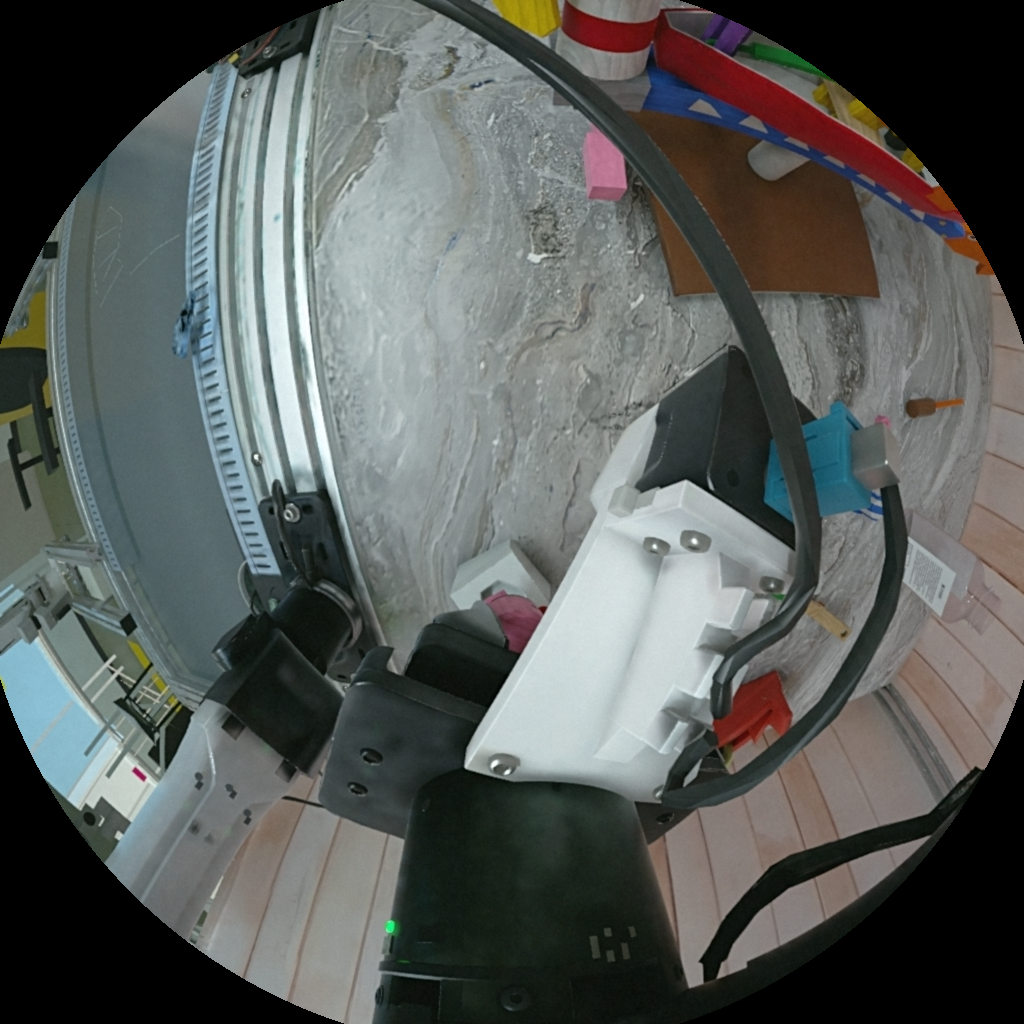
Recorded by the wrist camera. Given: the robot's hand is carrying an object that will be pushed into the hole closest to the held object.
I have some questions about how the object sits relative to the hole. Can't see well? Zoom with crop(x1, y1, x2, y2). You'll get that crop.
crop(440, 560, 560, 680)
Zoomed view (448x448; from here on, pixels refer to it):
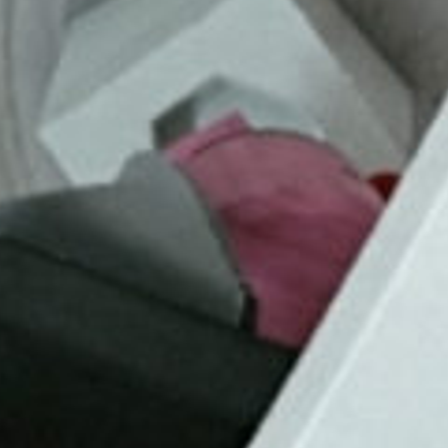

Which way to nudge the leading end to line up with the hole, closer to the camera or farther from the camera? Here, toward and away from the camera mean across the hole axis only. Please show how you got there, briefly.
Leading end at [249, 211], hole at [242, 174]
Gap along the axis ≈ 26.7 mm
Pushed straight in, it lands at [235, 161]
Its miss has a component of 14.1 px closer to the camera
Scale that way ≈ 5.79 px/mm
Offset = 14.1 / 5.79 = 2.4 mm
Final answer: farther

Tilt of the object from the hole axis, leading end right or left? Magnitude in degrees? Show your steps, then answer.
Leading end at [249, 211]
30 mm back along its center line: [276, 280]
If it were straight, that would be at [270, 284]
The difference has a component of 7.4 px right
At about 8.04 px/mm, that's 7.4 / 8.04 = 0.9 mm
Its tail end leans asin(0.9 / 30) = 2° that way, so its leading end points left
Final answer: 2 degrees left

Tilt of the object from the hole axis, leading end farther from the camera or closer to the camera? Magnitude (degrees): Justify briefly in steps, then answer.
If it were straight, the object would be seen about 19° from end-on
It's seen about 18° from end-on
Its tail end leans 19 - 18 = 1° closer to the camera, so its leading end points farther from the camera
Final answer: 1 degree farther

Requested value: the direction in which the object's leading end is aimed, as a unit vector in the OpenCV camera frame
[-0.13, -0.02, 0.99]
